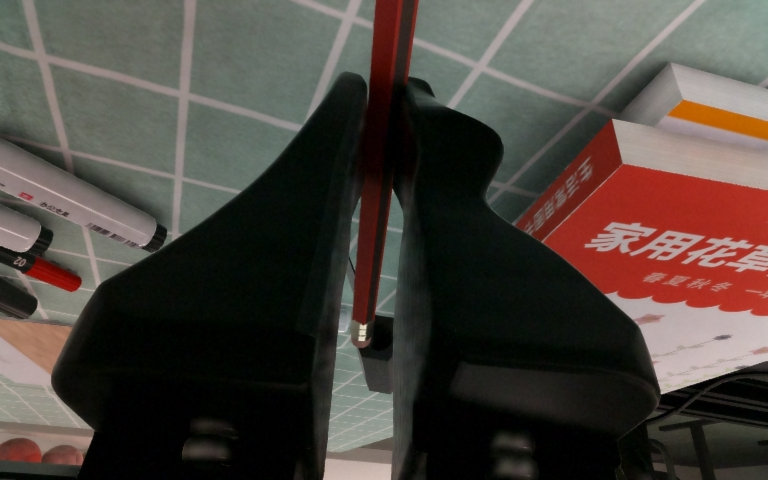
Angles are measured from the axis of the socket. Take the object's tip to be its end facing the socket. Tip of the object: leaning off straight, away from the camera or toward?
Toward
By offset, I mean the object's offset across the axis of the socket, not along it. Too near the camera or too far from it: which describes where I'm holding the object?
Too near the camera.
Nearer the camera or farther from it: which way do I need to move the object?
Farther from it.
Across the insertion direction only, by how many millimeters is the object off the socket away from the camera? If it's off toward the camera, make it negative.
-2 mm
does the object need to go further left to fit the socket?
no
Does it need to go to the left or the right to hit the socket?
right
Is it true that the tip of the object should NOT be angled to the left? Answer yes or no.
yes
